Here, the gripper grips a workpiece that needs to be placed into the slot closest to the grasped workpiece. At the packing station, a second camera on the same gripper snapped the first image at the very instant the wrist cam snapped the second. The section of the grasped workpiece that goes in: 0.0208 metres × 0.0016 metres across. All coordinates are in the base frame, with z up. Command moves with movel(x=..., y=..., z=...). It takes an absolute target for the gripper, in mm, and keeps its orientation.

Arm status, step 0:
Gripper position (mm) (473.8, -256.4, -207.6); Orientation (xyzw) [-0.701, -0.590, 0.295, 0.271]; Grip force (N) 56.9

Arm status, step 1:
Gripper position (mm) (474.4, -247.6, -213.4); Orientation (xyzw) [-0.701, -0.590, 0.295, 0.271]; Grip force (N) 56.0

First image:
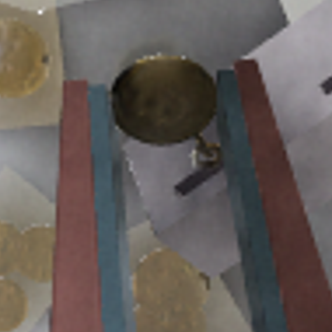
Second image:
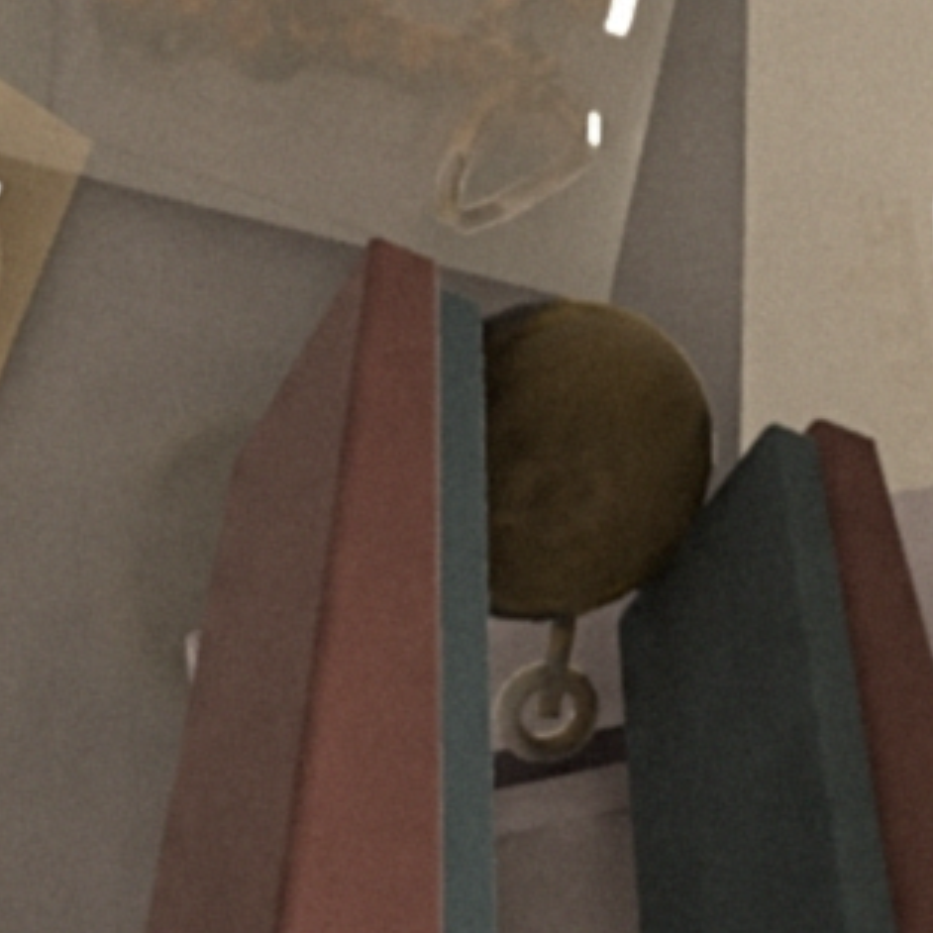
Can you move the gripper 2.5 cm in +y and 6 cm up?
movel(x=474.4, y=-222.6, z=-153.4)
